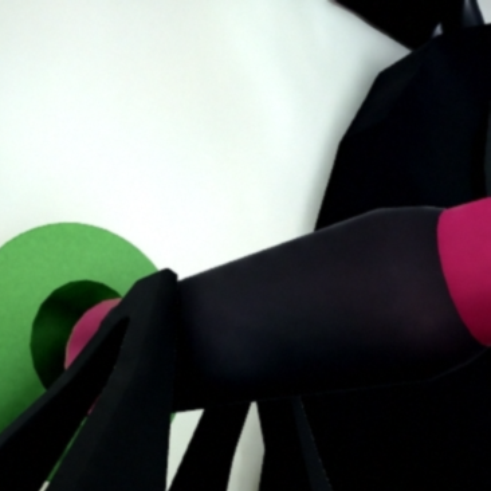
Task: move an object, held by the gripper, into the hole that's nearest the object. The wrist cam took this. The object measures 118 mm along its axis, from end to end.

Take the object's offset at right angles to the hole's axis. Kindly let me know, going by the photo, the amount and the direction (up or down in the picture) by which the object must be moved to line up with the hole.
Up, 8.0 mm
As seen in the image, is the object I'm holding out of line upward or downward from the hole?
downward
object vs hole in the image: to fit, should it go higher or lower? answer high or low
high
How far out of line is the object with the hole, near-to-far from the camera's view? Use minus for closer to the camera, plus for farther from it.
+7.0 mm
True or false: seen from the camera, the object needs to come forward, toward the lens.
True
